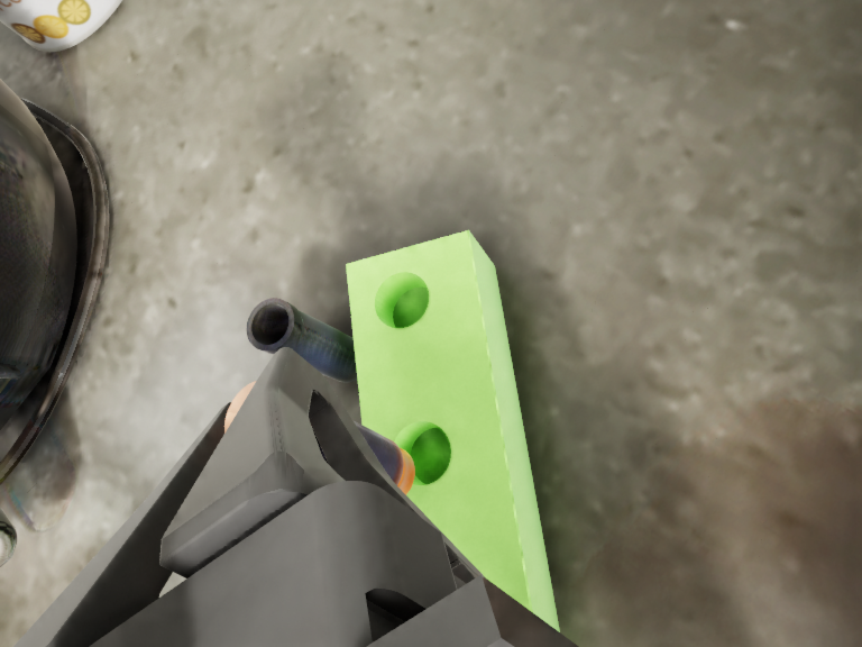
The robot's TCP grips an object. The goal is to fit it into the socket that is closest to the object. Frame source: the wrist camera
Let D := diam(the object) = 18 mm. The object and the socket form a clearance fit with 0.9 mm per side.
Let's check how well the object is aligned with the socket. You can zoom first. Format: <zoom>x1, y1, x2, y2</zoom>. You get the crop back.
<zoom>250, 410, 470, 630</zoom>
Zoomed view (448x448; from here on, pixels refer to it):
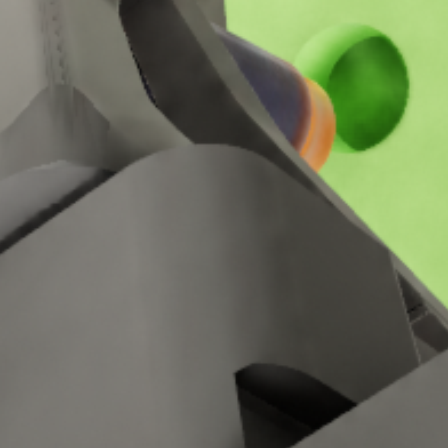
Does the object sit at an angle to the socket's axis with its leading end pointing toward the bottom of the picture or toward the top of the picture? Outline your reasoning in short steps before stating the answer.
Leading end at (286, 134)
30 mm back along its center line: (156, 77)
If it were straight, that would be at (190, 121)
The difference has a component of 37.1 px toward the top of the picture
At about 8.44 px/mm, that's 37.1 / 8.44 = 4.4 mm
Its tail end leans asin(4.4 / 30) = 8° that way, so its leading end points toward the bottom of the picture
=> down
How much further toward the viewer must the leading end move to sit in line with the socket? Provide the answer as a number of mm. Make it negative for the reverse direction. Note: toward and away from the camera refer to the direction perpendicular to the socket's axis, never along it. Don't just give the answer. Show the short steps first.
Leading end at (286, 134), socket at (347, 87)
Gap along the axis ≈ 18.5 mm
Pushed straight in, it lands at (333, 140)
Its miss has a component of 4.7 px away from the viewer
Scale that way ≈ 6.12 px/mm
Offset = 4.7 / 6.12 = 0.8 mm
=> 0.8
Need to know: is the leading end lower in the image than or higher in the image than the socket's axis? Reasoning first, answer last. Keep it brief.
Leading end at (286, 134), socket at (347, 87)
Gap along the axis ≈ 18.5 mm
Pushed straight in, it lands at (333, 140)
Its miss has a component of 55.0 px toward the bottom of the picture
Scale that way ≈ 6.69 px/mm
Offset = 55.0 / 6.69 = 8.2 mm
=> lower
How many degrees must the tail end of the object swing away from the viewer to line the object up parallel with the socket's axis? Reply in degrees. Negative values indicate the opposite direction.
-12
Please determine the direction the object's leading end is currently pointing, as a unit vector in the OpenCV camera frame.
[0.49, 0.41, 0.77]
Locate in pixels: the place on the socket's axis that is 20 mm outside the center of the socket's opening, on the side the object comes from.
(298, 75)
